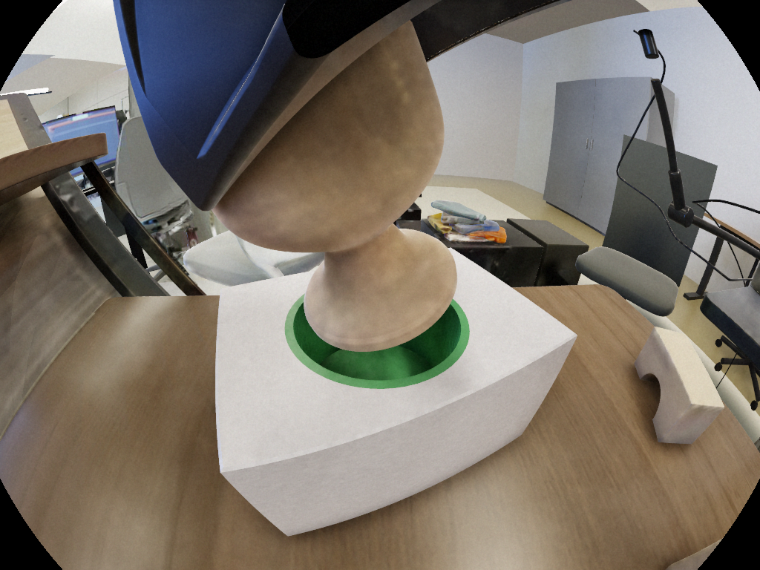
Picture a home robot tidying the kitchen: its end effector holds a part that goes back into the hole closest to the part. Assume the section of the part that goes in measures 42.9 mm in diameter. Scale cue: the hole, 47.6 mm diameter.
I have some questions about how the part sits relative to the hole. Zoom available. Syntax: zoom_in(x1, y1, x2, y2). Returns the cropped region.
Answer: zoom_in(90, 120, 540, 570)
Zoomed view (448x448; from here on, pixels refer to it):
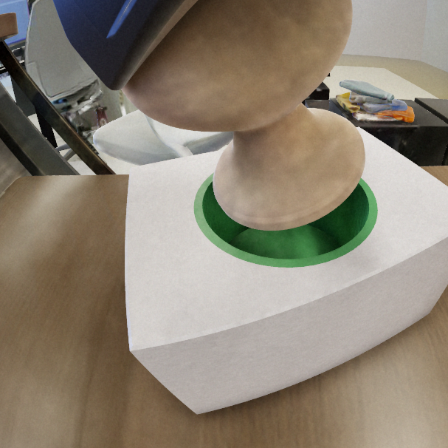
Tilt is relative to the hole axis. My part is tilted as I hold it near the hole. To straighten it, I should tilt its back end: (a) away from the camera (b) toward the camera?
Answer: a
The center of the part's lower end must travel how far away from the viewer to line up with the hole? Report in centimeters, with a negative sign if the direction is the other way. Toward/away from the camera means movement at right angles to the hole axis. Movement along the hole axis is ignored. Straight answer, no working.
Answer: 0.0
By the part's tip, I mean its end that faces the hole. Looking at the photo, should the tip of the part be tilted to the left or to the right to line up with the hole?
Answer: To the left.
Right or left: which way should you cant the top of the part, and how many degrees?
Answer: Right, 18 degrees
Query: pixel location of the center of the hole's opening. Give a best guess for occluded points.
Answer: (285,195)
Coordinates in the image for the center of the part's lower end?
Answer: (287,165)
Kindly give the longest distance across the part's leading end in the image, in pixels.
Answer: 154 px
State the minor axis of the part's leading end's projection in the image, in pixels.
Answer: 104 px
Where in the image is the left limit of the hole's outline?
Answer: (204,193)
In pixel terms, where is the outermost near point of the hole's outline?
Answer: (284,259)
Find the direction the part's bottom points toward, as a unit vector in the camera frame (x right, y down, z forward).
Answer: [0.30, 0.71, 0.64]
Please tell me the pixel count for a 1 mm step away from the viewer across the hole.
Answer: 2.1
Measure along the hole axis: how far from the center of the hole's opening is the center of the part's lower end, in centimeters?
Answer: 1.0 cm
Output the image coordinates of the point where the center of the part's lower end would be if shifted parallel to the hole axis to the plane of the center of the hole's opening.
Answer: (287,196)
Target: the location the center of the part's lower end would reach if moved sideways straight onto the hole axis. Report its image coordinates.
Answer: (286,165)
